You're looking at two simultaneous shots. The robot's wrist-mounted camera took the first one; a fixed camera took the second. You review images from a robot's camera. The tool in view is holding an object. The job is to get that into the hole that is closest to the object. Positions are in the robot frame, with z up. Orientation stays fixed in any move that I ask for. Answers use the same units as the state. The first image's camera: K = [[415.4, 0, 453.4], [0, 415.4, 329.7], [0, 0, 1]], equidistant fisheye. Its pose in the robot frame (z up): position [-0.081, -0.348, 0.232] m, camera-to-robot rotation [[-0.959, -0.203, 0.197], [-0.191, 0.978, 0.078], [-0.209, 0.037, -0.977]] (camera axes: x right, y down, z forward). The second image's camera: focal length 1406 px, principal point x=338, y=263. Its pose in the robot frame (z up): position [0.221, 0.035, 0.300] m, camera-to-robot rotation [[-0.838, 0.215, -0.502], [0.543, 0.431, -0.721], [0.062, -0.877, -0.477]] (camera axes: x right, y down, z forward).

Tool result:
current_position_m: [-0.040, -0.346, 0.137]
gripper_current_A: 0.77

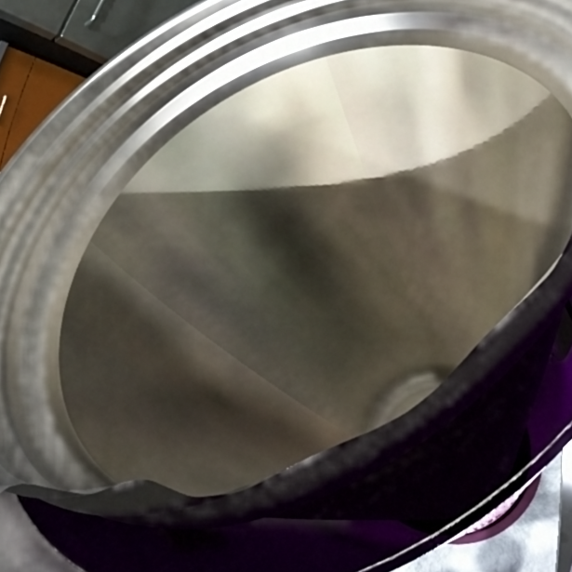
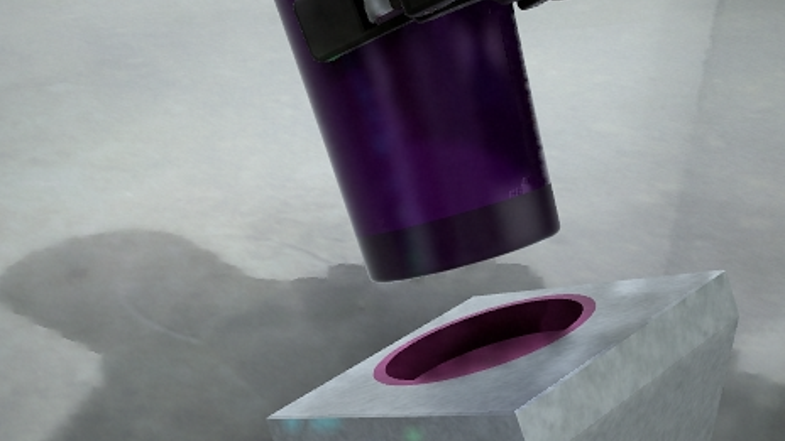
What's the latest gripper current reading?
0.77 A
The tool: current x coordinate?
-0.040
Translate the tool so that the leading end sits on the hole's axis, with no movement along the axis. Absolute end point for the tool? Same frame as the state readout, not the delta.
[-0.037, -0.347, 0.136]
